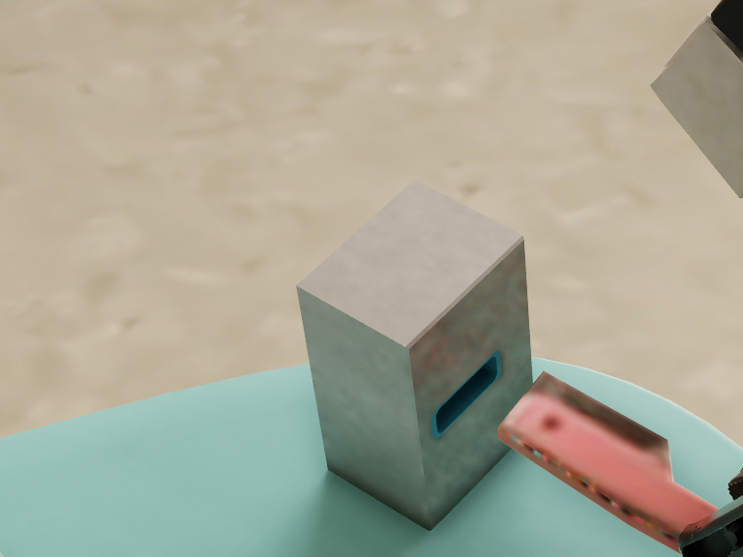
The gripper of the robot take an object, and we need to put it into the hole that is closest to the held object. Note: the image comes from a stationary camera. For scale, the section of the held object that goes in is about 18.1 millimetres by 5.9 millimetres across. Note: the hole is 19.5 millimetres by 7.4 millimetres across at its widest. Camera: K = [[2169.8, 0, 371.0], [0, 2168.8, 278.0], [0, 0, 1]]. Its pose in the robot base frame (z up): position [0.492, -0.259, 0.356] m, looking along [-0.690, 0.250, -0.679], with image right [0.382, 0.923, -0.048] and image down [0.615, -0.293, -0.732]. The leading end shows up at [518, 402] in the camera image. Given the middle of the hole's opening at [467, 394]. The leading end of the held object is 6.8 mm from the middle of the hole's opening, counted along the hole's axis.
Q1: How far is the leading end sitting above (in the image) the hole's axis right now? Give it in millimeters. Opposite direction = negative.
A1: +3.7

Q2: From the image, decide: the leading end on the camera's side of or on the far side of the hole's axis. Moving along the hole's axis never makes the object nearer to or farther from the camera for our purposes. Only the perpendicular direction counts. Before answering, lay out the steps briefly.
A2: Leading end at [518, 402], hole at [467, 394]
Gap along the axis ≈ 6.8 mm
Pushed straight in, it lands at [492, 388]
Its miss has a component of 18.9 px away from the camera
Scale that way ≈ 2.17 px/mm
Offset = 18.9 / 2.17 = 8.7 mm
Answer: far side

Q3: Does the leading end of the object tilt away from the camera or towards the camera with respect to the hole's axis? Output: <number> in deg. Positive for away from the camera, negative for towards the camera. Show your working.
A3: If it were straight, the object would be seen about 65° from end-on
It's seen about 69° from end-on
Its tail end leans 69 - 65 = 4° away from the camera, so its leading end points towards the camera
Answer: -4

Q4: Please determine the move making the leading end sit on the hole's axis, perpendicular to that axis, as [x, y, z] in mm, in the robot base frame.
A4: [3.7, -7.3, 4.8]

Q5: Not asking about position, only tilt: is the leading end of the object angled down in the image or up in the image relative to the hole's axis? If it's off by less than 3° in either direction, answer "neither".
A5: neither

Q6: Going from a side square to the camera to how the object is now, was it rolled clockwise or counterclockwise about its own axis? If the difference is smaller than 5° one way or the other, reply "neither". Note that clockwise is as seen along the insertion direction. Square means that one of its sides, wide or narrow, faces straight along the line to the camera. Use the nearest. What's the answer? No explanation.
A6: clockwise

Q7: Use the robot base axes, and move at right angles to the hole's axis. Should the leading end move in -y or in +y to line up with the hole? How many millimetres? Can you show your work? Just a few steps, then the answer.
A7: Move down in the image ≈ 3.7 mm, along [0.36, -0.71, -0.60]
Move away from the camera ≈ -8.7 mm, along [-0.27, 0.53, -0.80]
y: 3.7 × -0.71 + -8.7 × 0.53 = -7.2 mm
Answer: -y, 7.2 mm

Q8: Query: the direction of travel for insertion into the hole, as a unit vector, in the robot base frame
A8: [-0.89, -0.45, 0.00]

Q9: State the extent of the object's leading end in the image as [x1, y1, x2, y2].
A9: [492, 370, 543, 435]

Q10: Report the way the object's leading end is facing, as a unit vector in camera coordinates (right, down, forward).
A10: [-0.78, -0.44, 0.44]

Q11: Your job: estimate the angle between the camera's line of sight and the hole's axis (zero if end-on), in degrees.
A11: 64°

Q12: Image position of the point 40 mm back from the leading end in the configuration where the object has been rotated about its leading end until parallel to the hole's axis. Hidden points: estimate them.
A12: [680, 493]

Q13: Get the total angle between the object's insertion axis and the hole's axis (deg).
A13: 4°
